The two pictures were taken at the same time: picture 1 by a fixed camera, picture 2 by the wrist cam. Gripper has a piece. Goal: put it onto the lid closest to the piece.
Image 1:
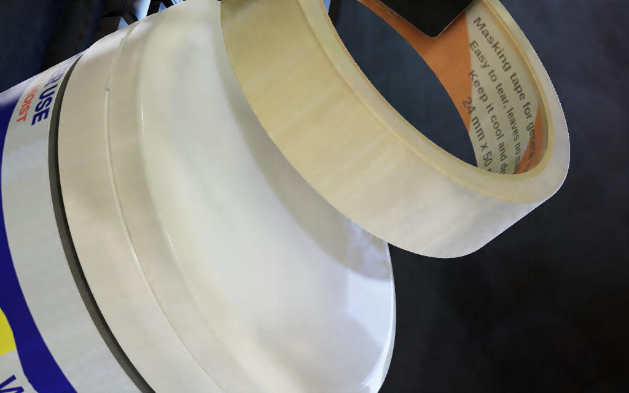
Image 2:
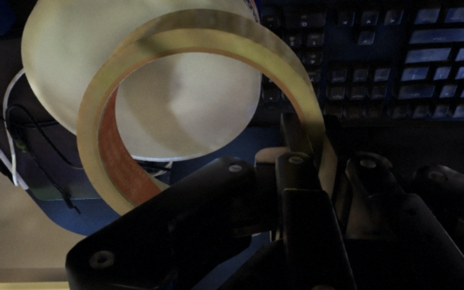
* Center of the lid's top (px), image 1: (296, 192)
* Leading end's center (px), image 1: (366, 100)
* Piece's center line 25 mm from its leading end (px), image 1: (435, 41)
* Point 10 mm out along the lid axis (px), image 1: (331, 178)
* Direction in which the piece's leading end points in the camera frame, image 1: [-0.64, 0.54, 0.55]
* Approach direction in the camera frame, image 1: [-0.83, 0.34, 0.44]
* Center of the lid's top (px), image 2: (141, 92)
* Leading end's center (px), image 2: (206, 120)
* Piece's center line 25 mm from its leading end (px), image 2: (201, 151)
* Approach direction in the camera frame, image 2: [0.05, -0.74, 0.67]
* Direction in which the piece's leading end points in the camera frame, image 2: [0.03, -0.52, 0.86]
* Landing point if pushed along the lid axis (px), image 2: (209, 97)
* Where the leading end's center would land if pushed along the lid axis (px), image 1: (317, 121)
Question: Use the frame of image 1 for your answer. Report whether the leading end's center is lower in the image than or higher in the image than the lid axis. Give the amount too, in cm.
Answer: Higher, 1.40 cm
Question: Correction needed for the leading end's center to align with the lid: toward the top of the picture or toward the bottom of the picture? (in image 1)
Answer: Down
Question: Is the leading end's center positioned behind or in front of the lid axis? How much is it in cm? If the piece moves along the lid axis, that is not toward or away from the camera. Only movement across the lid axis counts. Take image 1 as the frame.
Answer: Behind, 2.68 cm
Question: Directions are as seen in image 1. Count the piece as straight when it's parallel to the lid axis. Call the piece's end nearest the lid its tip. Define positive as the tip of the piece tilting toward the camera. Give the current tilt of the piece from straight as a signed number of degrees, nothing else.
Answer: -8
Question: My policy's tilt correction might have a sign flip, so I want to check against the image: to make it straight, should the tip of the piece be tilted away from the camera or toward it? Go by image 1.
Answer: The tip should be tilted toward the camera.
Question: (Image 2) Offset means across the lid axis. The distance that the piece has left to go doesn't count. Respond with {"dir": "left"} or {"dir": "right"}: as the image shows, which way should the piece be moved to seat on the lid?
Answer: {"dir": "left"}
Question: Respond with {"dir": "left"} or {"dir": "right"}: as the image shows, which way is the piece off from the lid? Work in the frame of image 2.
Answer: {"dir": "right"}
